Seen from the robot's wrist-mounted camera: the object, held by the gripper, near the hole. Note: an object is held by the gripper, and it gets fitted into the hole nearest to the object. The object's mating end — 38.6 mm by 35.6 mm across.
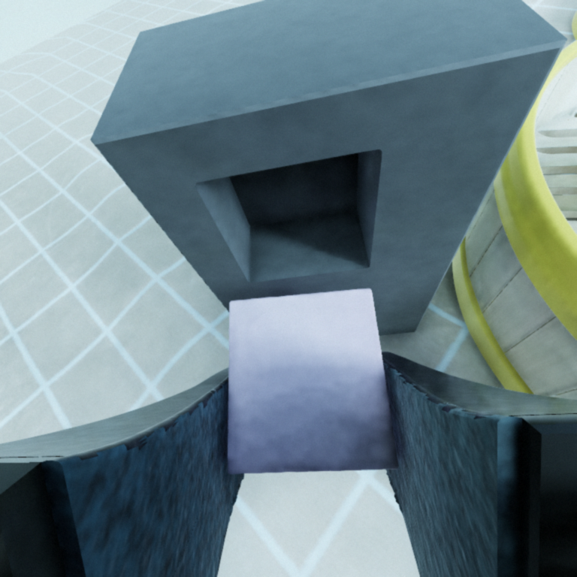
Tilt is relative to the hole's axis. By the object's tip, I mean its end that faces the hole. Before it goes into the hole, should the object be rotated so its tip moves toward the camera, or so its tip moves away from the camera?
It should be rotated so its tip moves away from the camera.

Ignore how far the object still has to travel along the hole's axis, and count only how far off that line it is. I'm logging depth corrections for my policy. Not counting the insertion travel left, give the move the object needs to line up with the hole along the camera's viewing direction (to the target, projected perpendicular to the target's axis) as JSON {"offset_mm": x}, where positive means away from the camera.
{"offset_mm": -25}

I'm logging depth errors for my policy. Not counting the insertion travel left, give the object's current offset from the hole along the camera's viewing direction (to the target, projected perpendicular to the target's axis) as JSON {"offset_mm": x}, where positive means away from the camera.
{"offset_mm": 25}

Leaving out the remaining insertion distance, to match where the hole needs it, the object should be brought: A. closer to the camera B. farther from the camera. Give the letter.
A
